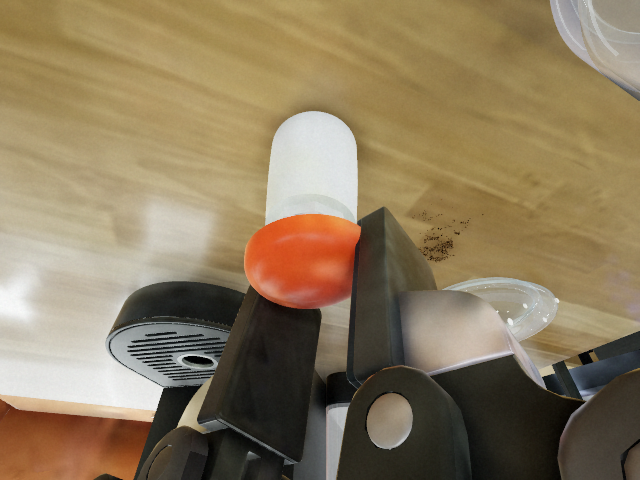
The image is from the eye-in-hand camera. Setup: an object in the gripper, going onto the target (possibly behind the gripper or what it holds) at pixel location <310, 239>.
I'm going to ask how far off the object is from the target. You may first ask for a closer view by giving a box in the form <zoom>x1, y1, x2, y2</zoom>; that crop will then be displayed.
<zoom>80, 70, 440, 430</zoom>
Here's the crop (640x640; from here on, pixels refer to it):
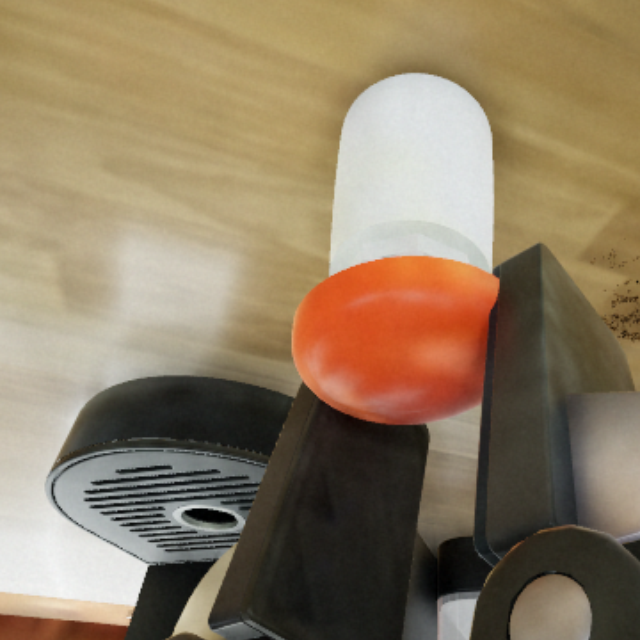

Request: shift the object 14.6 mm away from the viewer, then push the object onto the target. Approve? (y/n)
No. Tilt the object's tail end 5 degrees to the left and 4 degrees toward the viewer, pivoting on its leading end. Then make that move, and guide it straight on.

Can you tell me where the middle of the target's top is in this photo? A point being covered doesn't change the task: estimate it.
[409, 300]

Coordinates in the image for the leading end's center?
[408, 329]

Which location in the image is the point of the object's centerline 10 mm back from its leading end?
[412, 398]

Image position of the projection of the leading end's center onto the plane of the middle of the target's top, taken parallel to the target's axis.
[412, 236]

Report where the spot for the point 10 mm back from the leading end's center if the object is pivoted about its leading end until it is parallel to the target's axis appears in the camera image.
[405, 395]

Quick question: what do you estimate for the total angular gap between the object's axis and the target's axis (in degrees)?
6 degrees
